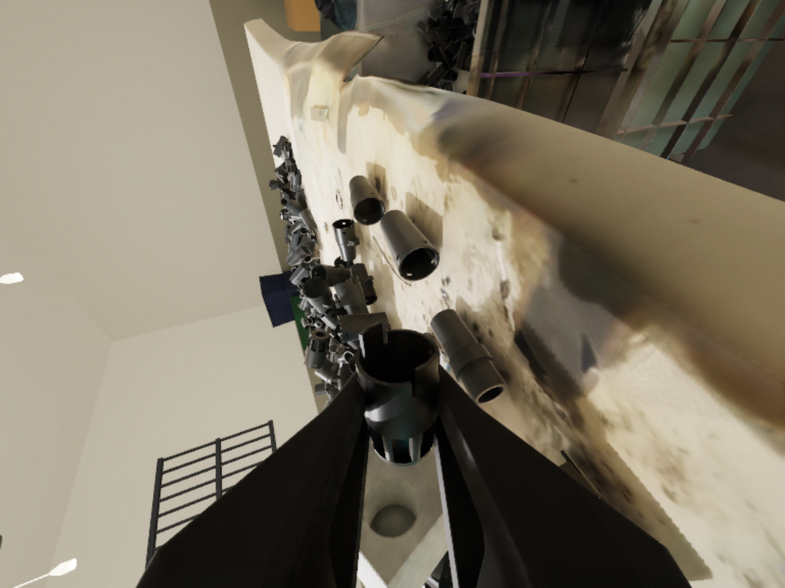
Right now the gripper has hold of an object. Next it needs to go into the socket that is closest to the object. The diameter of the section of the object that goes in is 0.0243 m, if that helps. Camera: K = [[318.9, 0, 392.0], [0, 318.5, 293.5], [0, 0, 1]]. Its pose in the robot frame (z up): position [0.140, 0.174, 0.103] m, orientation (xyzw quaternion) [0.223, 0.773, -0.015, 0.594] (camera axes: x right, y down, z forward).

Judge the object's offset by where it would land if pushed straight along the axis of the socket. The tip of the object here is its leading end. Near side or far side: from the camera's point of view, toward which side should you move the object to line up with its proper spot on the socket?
Far side

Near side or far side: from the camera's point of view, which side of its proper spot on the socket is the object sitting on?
Near side

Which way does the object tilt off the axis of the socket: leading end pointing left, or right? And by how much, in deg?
0°
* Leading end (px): [402, 437]
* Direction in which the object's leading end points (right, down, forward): [0.06, 0.86, 0.51]
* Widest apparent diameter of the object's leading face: 62 px
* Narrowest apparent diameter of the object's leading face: 55 px

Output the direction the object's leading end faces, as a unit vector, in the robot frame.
[0.76, 0.65, 0.00]

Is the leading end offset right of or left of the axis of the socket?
Right

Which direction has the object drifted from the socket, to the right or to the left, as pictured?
It has drifted to the right.
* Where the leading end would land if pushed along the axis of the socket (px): [408, 517]
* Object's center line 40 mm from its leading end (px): [397, 349]

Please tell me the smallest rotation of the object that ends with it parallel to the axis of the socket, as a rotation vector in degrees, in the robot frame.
[0, 0, 0]
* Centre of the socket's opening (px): [391, 505]
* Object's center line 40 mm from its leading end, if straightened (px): [396, 349]
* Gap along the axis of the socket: 56.1 mm
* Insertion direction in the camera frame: [0.06, 0.86, 0.51]
